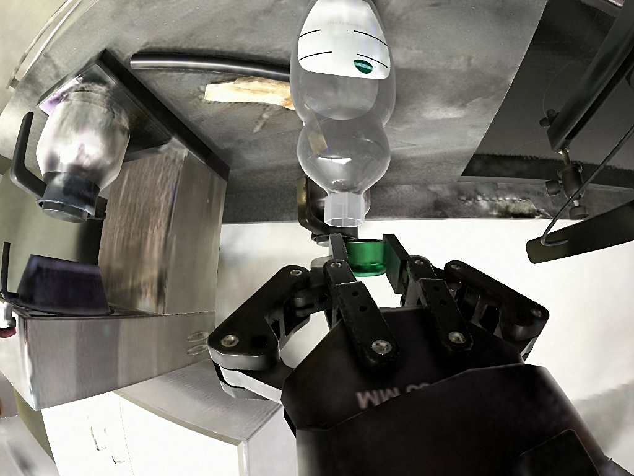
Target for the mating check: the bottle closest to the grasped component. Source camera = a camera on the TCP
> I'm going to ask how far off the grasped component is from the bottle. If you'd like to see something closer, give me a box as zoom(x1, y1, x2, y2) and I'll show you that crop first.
zoom(300, 190, 420, 310)
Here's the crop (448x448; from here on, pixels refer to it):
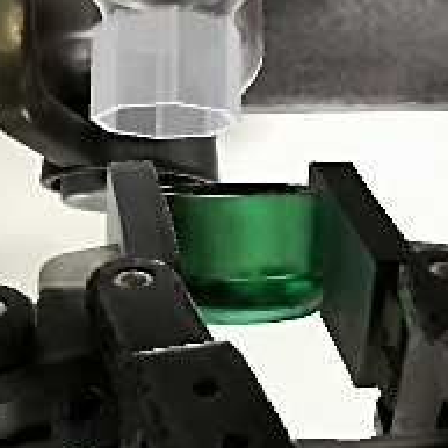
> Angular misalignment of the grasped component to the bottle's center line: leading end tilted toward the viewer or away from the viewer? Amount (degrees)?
Toward, 14 degrees
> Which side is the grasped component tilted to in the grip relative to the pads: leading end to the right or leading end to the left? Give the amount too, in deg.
0 degrees
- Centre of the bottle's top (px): (165, 121)
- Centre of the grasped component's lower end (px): (234, 188)
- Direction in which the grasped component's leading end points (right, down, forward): [-0.02, -1.00, -0.05]
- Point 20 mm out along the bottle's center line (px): (163, 240)
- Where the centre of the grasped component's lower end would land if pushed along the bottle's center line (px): (234, 122)
